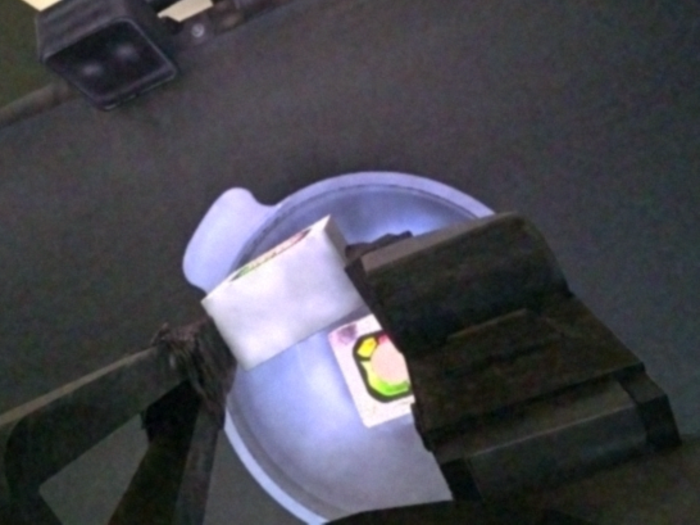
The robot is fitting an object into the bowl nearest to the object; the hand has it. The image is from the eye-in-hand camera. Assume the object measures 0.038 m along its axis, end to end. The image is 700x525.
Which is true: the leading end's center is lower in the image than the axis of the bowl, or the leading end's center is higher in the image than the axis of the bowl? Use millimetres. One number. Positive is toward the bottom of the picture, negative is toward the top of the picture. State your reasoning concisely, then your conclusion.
Leading end at (298, 272), bowl at (372, 354)
Gap along the axis ≈ 12.6 mm
Pushed straight in, it lands at (308, 271)
Its miss has a component of 80.9 px toward the top of the picture
Scale that way ≈ 3.03 px/mm
Offset = 80.9 / 3.03 = 26.7 mm
Answer: -26.7

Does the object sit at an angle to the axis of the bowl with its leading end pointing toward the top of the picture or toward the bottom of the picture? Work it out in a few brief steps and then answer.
Leading end at (298, 272)
30 mm back along its center line: (286, 295)
If it were straight, that would be at (269, 273)
The difference has a component of 22.4 px toward the bottom of the picture
At about 3.83 px/mm, that's 22.4 / 3.83 = 5.8 mm
Its back end leans asin(5.8 / 30) = 11° that way, so its leading end points toward the top of the picture
Answer: Up

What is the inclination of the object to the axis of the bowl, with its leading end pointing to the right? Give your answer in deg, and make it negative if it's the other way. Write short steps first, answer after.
Leading end at (298, 272)
30 mm back along its center line: (286, 295)
If it were straight, that would be at (269, 273)
The difference has a component of 15.3 px to the right
At about 3.63 px/mm, that's 15.3 / 3.63 = 4.2 mm
Its back end leans asin(4.2 / 30) = 8° that way, so its leading end points to the left
Answer: -8

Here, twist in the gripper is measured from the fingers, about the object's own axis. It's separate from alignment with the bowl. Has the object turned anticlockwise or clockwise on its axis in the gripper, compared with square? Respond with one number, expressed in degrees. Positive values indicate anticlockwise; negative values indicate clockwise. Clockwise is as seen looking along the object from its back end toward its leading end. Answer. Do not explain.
8

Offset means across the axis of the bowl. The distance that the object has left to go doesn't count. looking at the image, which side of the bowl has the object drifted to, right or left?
left

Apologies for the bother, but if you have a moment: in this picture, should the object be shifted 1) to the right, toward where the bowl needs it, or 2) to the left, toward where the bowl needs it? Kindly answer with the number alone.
1
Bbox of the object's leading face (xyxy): [233, 214, 366, 328]
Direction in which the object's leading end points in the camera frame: [0.13, -0.10, 0.99]
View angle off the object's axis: 13°
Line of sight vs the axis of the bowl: 11°
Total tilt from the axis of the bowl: 14°
